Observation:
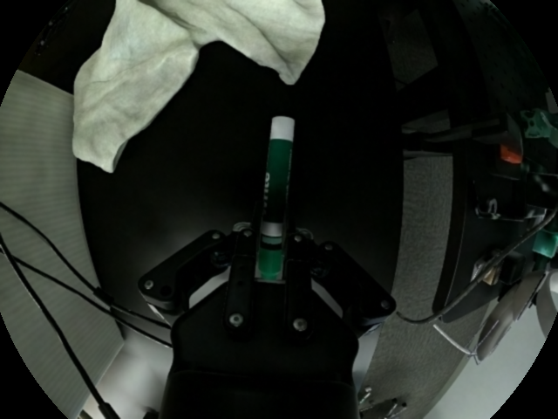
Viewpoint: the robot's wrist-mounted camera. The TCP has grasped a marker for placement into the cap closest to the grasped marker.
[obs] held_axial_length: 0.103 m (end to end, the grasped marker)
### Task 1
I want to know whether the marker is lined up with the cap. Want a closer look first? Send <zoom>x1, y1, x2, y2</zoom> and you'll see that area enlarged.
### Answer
<zoom>230, 160, 330, 260</zoom>
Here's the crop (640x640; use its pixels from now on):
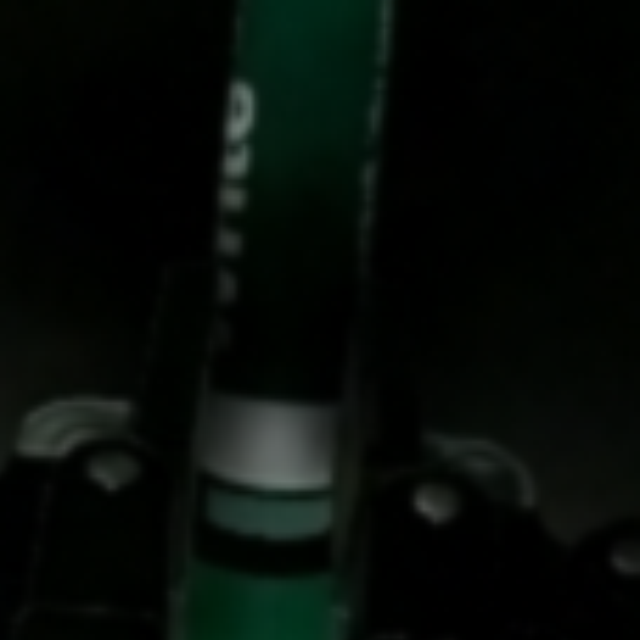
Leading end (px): [264, 544]
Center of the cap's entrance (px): [265, 551]
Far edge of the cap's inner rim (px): [267, 531]
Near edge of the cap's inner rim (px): [264, 573]
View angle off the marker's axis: 71.5 degrees
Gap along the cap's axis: 1 mm
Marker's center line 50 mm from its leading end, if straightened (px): [297, 157]
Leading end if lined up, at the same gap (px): [266, 542]

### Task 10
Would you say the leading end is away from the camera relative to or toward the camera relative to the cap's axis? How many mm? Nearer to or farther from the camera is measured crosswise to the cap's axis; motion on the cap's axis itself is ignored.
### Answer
Unclear from this view: somewhere between 8 mm toward and 2 mm away. I'd look again from closer, or from another side.

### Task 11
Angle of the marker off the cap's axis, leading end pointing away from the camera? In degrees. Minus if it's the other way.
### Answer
0.1
